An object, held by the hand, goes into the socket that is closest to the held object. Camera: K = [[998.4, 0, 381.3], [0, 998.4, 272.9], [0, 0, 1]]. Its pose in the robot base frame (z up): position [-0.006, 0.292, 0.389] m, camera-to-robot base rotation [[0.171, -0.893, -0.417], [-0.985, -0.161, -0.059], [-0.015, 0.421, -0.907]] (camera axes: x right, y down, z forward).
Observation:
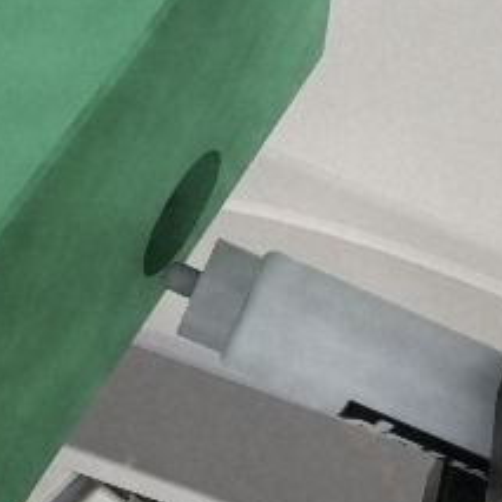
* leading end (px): (163, 270)
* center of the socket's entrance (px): (182, 213)
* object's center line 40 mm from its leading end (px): (429, 387)
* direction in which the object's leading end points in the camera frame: [-0.90, -0.41, -0.14]
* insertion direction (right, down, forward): [-0.88, -0.48, 0.05]
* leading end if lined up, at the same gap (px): (204, 225)
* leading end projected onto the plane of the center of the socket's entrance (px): (139, 258)
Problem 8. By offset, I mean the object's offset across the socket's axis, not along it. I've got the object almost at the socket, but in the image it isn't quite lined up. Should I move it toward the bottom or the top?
top
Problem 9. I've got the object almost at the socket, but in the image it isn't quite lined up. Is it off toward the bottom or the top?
bottom
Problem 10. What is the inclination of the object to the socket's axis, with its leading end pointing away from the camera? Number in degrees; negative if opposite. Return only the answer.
-11
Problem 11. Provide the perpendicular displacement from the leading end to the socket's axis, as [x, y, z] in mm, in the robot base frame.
[2.9, -3.5, -10.6]
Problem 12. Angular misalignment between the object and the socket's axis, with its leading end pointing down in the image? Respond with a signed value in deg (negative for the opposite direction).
5
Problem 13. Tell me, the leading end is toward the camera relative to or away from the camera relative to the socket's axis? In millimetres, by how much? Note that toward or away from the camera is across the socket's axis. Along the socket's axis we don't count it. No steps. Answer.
toward, 8.0 mm
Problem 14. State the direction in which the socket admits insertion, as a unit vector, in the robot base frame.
[0.26, 0.94, -0.24]
